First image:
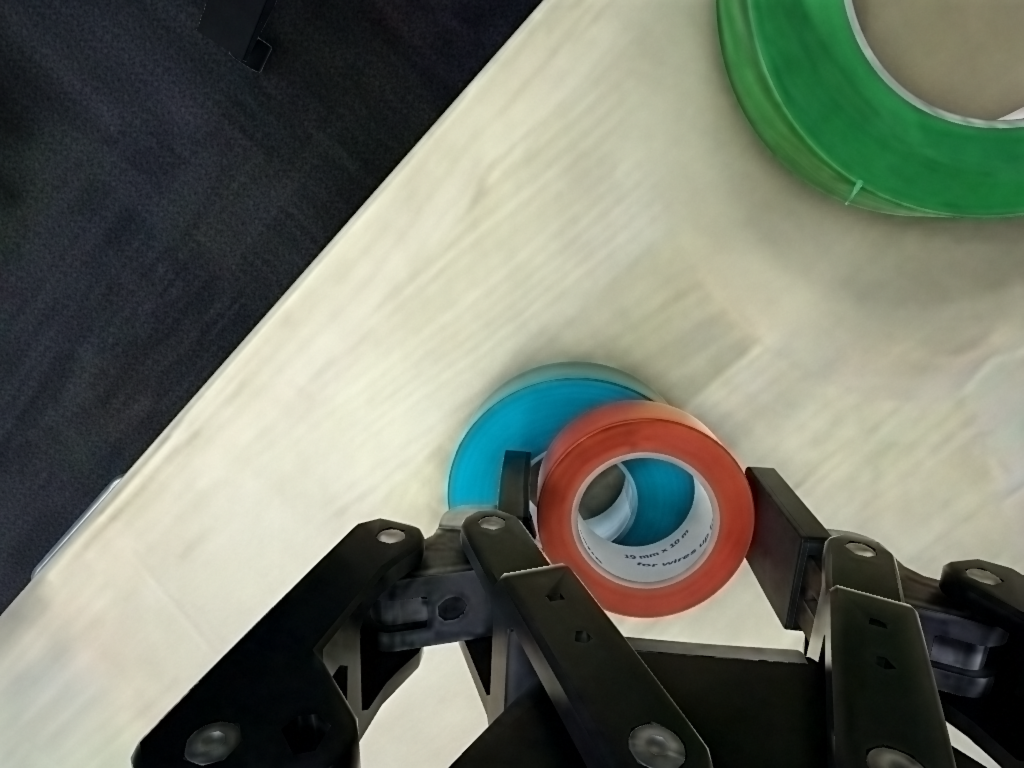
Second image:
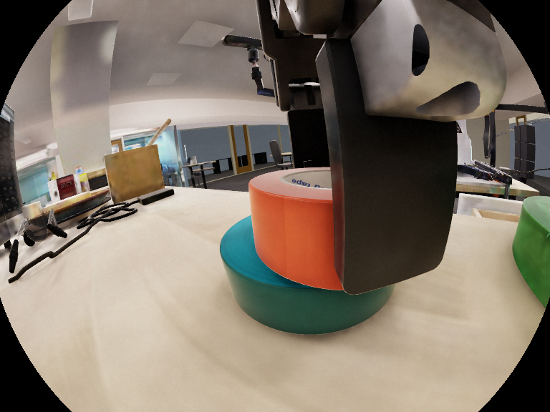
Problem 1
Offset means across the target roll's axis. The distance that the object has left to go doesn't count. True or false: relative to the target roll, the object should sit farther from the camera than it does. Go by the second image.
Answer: True
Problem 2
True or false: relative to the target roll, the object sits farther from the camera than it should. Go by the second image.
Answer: False
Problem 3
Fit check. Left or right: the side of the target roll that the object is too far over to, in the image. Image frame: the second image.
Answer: Right
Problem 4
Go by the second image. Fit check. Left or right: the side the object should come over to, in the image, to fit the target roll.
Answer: Left
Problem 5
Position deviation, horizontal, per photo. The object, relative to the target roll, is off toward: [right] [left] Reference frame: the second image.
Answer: Right
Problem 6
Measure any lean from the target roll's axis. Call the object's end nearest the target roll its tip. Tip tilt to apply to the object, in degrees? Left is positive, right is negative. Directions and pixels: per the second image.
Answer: -4°
